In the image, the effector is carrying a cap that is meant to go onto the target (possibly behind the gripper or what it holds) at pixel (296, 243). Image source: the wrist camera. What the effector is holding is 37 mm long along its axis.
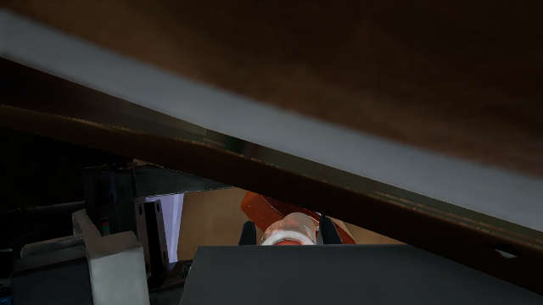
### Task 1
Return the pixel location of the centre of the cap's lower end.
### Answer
(286, 245)
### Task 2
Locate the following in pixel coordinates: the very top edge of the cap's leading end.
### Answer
(286, 219)
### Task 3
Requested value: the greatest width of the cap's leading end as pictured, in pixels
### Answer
53 px
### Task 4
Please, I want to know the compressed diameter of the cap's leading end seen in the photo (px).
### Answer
51 px
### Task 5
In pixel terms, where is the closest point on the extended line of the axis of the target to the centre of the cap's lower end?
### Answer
(296, 245)
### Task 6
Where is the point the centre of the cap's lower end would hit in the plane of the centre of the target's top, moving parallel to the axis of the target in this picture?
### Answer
(287, 244)
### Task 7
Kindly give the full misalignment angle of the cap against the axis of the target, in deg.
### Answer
5 degrees
